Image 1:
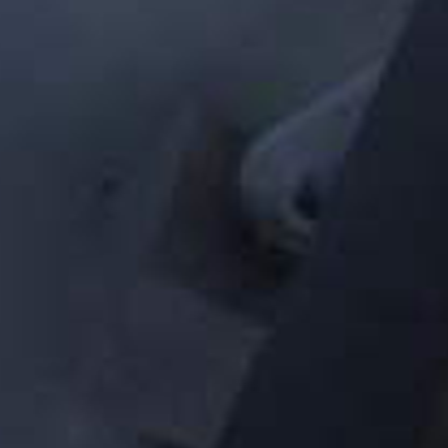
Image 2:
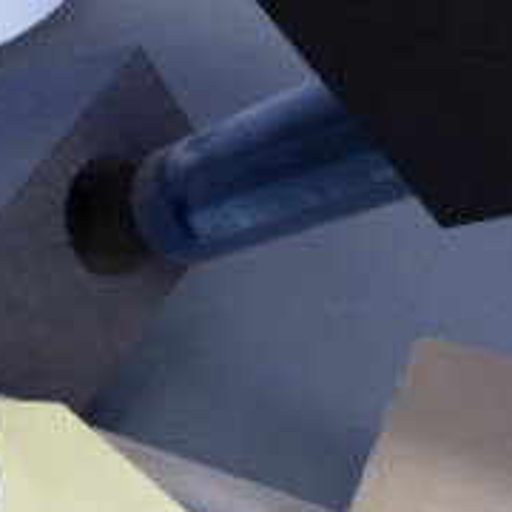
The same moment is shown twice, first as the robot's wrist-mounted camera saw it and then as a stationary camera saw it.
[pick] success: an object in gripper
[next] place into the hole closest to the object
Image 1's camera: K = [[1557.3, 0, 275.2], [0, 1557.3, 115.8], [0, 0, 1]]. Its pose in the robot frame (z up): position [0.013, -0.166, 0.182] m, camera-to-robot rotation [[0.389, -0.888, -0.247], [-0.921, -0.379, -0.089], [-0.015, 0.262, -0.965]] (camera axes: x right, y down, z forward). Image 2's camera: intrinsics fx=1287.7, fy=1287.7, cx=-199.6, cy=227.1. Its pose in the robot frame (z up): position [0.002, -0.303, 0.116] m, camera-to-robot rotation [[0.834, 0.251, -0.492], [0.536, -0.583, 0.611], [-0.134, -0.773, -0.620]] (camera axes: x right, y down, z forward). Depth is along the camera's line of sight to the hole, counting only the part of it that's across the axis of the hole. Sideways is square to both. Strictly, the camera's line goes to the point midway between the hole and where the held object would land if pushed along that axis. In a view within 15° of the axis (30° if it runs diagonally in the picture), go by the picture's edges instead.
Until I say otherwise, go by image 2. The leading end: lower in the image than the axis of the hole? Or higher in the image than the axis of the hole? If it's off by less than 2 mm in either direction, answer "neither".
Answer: neither
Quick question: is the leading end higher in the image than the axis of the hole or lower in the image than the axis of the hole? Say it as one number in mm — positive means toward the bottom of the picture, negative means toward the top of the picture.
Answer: -1
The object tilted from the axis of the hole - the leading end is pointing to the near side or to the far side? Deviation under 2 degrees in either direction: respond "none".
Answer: far side
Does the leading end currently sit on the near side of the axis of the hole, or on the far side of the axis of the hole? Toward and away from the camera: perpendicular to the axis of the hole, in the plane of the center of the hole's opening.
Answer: far side
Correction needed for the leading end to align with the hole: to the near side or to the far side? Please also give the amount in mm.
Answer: near side, 7 mm
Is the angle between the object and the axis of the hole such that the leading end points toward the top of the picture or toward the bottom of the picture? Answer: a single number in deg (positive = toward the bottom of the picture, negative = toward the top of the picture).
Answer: 10
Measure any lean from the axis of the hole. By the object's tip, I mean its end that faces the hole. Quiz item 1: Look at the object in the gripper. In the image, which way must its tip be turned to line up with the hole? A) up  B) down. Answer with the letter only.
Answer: A
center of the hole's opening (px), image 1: (313, 259)
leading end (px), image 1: (294, 190)
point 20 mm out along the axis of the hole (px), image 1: (419, 169)
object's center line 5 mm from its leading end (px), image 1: (318, 178)
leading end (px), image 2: (182, 206)
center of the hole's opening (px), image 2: (112, 217)
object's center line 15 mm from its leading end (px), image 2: (266, 174)
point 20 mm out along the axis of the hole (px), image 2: (250, 206)
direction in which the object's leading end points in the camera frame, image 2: [-0.32, 0.21, 0.92]
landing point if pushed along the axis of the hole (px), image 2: (155, 208)
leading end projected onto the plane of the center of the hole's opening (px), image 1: (274, 209)
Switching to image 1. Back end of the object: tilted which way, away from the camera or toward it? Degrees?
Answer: Toward the camera, 12°
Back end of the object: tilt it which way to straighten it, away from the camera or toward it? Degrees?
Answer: Away from the camera, 12°
